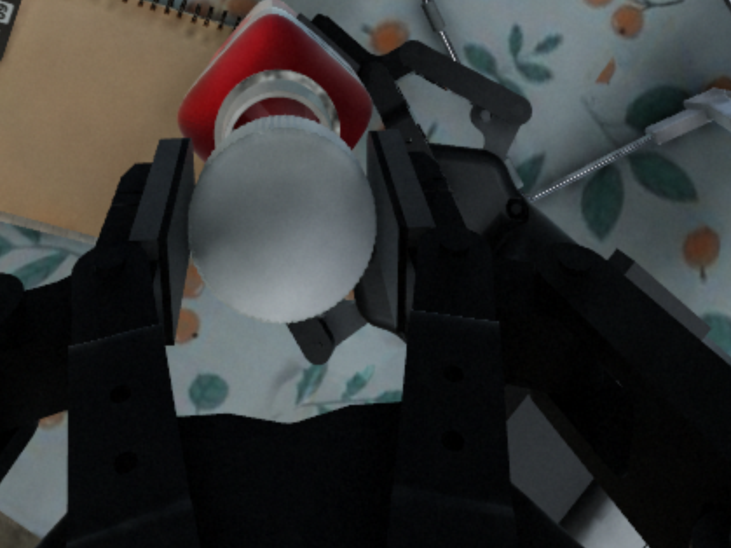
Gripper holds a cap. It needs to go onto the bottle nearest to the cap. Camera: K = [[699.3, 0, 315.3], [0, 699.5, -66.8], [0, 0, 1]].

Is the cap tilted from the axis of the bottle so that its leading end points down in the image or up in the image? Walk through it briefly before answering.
Leading end at (282, 203)
10 mm back along its center line: (282, 216)
If it were straight, that would be at (283, 218)
The difference has a component of 2.6 px up in the image
At about 4.62 px/mm, that's 2.6 / 4.62 = 0.6 mm
Its back end leans asin(0.6 / 10) = 3° that way, so its leading end points down in the image
Answer: Down
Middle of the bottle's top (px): (278, 146)
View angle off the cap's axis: 15 degrees
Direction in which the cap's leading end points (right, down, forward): [-0.05, 0.10, 0.99]
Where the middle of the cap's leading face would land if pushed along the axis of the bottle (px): (278, 152)
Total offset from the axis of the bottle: 1.7 mm
